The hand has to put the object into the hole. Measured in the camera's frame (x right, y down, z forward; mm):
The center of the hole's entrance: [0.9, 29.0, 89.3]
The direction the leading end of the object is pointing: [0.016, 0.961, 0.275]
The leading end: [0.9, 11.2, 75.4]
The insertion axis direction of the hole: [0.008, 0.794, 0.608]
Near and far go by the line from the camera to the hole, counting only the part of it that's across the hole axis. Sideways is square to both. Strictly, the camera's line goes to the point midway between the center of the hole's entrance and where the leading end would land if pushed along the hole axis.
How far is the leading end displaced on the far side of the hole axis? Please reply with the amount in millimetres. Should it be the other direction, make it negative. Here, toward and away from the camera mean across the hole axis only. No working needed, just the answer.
-0.2

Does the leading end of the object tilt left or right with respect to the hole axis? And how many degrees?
right, 1°

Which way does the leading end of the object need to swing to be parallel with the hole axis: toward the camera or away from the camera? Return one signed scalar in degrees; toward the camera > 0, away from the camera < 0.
-21
